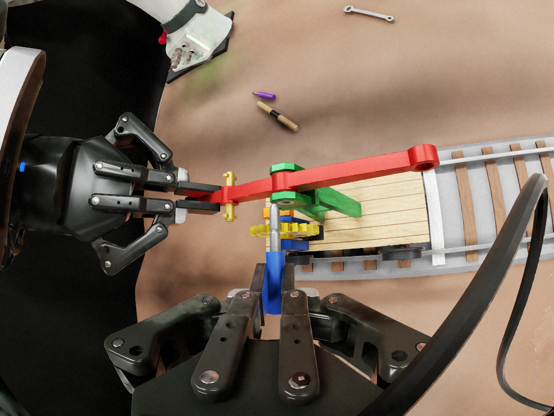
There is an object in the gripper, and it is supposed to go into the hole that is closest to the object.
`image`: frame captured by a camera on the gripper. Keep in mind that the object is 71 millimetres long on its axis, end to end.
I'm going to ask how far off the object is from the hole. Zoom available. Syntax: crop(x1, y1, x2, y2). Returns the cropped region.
crop(220, 160, 320, 260)
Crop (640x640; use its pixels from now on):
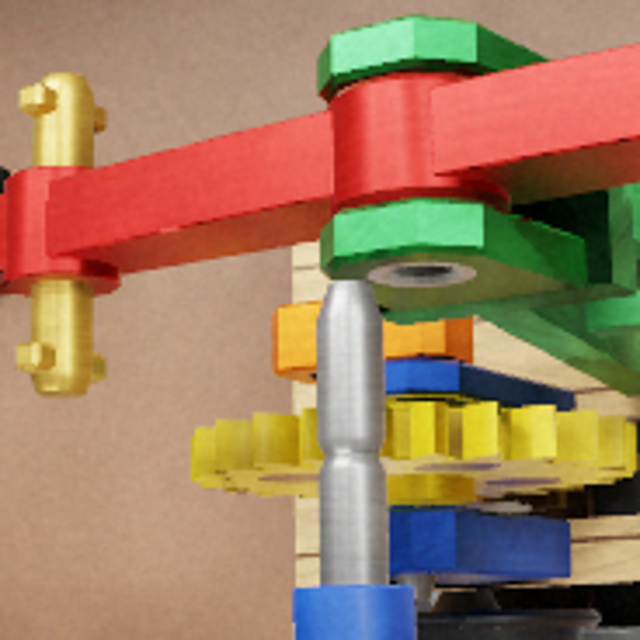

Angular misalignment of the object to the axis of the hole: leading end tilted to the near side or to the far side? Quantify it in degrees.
1 degree to the far side

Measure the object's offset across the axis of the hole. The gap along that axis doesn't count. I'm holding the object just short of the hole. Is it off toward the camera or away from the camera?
It's off toward the camera.

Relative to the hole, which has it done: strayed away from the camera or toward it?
toward

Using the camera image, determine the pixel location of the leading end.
(349, 285)

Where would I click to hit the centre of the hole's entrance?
(421, 273)

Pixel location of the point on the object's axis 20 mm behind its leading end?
(352, 476)

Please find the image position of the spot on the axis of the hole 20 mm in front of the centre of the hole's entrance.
(427, 455)

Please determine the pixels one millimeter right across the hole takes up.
9.2

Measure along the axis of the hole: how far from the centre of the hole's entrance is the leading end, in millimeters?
3.0 mm

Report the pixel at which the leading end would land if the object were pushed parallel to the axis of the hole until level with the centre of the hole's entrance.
(348, 257)

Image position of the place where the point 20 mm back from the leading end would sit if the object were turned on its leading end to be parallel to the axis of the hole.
(353, 476)

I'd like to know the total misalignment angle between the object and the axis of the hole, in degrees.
1
